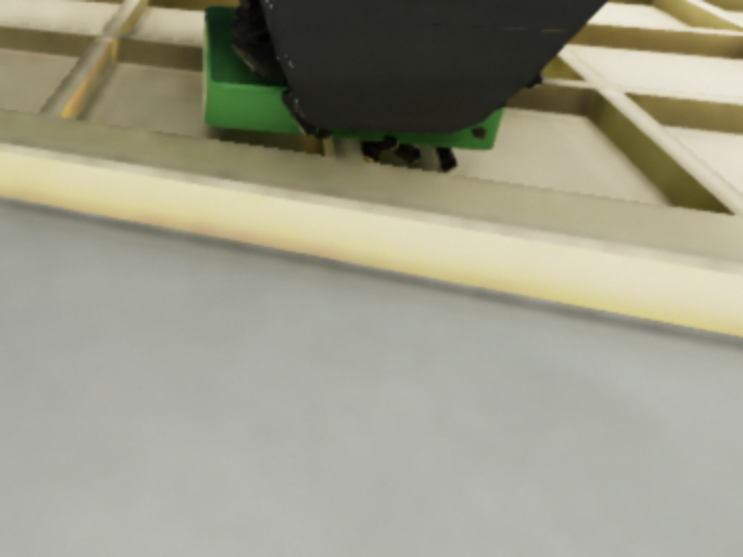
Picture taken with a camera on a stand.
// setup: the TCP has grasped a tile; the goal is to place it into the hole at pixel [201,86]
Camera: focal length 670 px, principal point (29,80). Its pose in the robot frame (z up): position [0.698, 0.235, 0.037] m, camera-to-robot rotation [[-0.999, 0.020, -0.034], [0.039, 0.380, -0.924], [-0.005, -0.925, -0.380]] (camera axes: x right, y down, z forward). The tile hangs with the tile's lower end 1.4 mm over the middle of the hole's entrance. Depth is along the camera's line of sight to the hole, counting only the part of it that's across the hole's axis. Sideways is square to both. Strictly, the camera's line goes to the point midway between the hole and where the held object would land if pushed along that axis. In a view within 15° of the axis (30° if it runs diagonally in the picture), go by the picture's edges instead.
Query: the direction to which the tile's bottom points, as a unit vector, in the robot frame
[-0.01, -0.02, -1.00]
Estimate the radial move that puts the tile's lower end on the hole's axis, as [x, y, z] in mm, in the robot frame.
[12.4, -3.8, 0.0]
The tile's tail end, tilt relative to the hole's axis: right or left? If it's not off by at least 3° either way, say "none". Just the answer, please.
none
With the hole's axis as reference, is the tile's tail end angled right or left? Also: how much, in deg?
0°
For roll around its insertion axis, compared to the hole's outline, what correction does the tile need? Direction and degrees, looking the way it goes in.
Clockwise 6°
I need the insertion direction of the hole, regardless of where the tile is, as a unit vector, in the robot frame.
[0.00, 0.00, -1.00]
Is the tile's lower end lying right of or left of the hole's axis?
Right
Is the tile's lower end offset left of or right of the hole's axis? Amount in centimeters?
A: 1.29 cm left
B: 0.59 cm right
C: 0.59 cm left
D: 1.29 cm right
D
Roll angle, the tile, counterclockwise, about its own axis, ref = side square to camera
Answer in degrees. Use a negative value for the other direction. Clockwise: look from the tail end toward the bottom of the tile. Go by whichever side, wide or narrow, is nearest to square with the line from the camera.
12
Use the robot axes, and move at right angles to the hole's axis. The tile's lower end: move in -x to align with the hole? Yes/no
No
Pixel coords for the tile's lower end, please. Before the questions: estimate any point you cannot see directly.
(320,85)
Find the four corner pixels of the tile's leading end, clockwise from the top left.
(202,39), (414,52), (494,153), (203,127)
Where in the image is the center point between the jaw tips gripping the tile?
(351,81)
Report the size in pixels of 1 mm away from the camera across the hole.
3.3
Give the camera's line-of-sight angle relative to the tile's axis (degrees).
68°
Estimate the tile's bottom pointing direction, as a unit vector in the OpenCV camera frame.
[0.02, 0.92, 0.40]
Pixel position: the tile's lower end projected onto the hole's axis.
(202,74)
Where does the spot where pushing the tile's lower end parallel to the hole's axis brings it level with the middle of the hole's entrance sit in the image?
(319,96)
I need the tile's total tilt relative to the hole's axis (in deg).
1°
